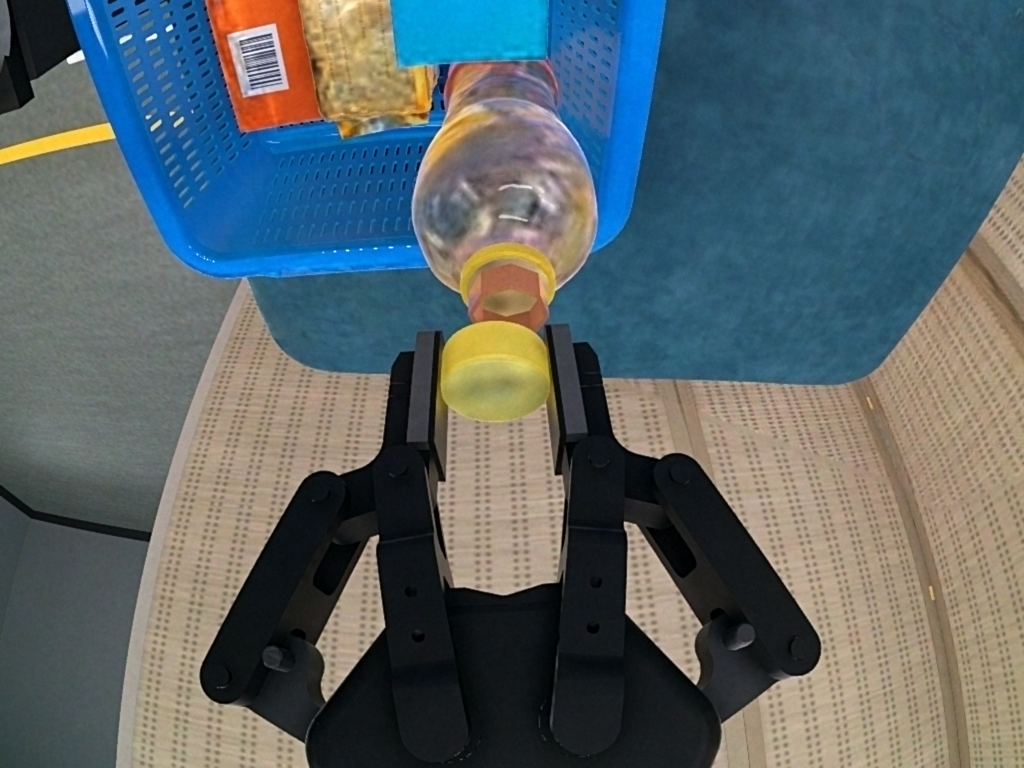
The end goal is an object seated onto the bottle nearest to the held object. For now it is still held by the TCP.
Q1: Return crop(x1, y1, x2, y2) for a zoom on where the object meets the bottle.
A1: crop(420, 230, 610, 420)
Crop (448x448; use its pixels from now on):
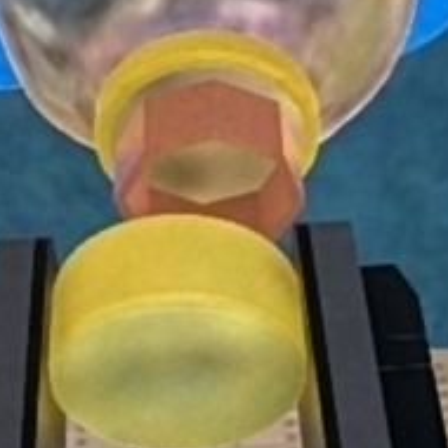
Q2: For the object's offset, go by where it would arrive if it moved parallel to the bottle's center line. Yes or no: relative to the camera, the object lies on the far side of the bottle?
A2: Yes
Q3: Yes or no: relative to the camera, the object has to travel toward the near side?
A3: Yes
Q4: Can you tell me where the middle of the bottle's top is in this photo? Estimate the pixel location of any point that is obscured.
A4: (209, 200)
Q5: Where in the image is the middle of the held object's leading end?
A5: (176, 293)
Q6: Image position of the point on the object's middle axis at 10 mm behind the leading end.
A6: (177, 361)
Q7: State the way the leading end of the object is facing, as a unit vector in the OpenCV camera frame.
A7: [-0.03, -0.80, 0.60]
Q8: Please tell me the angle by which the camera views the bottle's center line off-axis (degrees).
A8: 46°
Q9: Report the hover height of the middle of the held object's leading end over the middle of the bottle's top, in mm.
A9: 14.6 mm
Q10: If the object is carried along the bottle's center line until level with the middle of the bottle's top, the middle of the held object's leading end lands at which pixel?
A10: (175, 206)
